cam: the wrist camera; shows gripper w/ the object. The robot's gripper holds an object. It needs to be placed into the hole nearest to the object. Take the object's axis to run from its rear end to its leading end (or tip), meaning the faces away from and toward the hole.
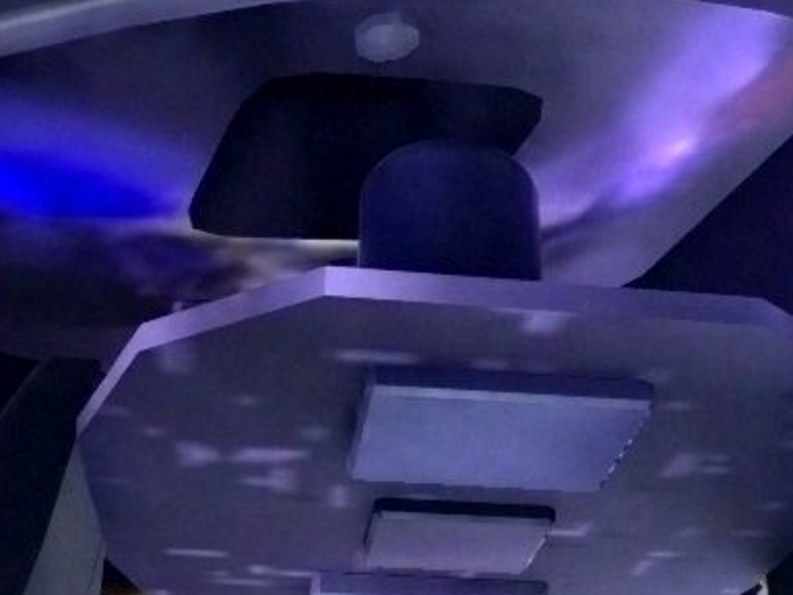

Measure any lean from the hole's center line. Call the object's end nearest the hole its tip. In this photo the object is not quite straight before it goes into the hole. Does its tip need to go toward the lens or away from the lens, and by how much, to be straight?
Toward the lens, 2°
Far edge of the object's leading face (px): (454, 220)
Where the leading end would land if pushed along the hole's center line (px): (443, 154)
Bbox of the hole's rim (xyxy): [171, 66, 566, 243]
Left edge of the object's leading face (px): (360, 180)
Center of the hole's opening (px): (361, 165)
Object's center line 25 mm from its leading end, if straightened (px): (527, 538)
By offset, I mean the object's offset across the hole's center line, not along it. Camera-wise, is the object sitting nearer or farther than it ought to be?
farther
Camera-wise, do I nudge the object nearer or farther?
nearer
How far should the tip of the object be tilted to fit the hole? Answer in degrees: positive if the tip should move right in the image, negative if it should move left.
-11°
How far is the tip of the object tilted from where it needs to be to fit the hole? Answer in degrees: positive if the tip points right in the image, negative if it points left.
+11°
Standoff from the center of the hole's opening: 1.8 mm
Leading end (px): (448, 177)
